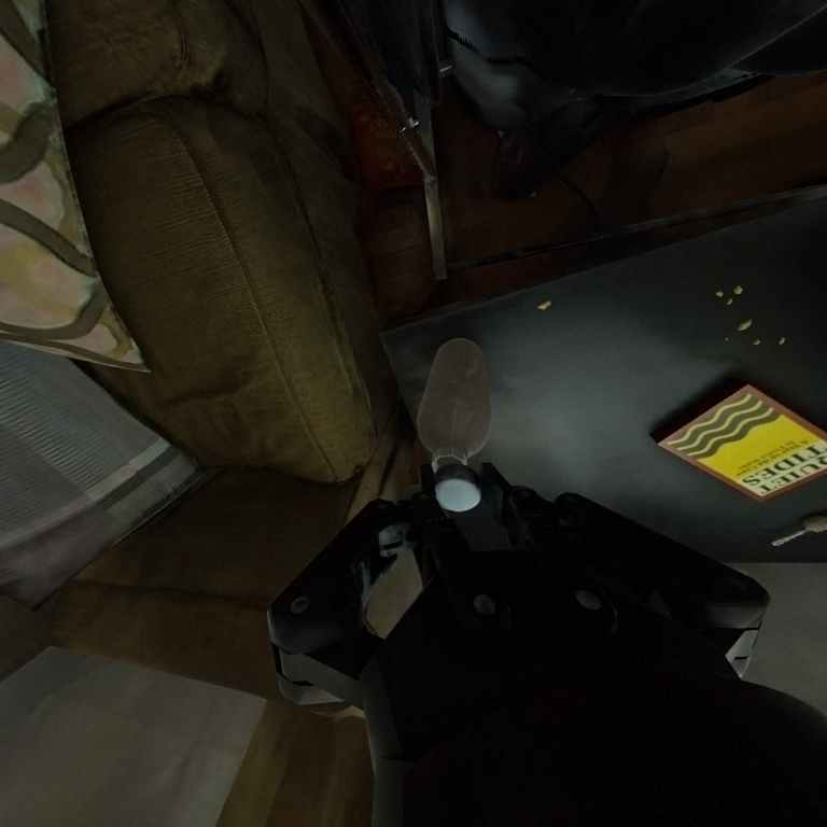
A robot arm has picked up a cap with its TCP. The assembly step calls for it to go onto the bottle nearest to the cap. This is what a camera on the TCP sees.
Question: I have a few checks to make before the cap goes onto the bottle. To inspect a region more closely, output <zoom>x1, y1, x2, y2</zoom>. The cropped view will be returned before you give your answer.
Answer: <zoom>390, 410, 500, 520</zoom>
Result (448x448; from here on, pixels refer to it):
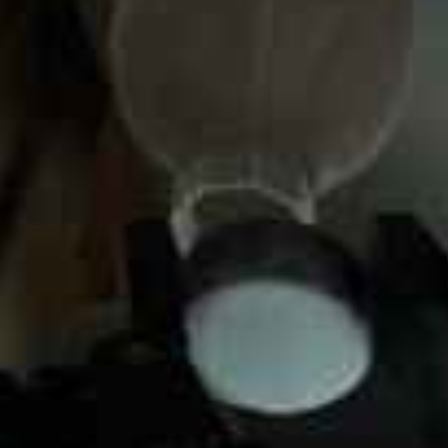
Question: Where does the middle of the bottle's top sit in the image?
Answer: (241, 234)
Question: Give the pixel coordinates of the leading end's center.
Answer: (271, 286)
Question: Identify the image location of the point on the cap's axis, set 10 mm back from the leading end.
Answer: (269, 334)
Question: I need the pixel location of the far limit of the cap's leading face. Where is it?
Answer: (266, 352)
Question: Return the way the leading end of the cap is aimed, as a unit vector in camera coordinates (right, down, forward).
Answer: [0.17, -0.51, 0.85]
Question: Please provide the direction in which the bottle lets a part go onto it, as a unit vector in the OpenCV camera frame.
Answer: [0.17, -0.54, 0.82]
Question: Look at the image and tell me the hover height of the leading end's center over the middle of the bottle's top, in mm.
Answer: 11.6 mm
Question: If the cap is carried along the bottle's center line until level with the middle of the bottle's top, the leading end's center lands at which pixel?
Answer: (274, 234)
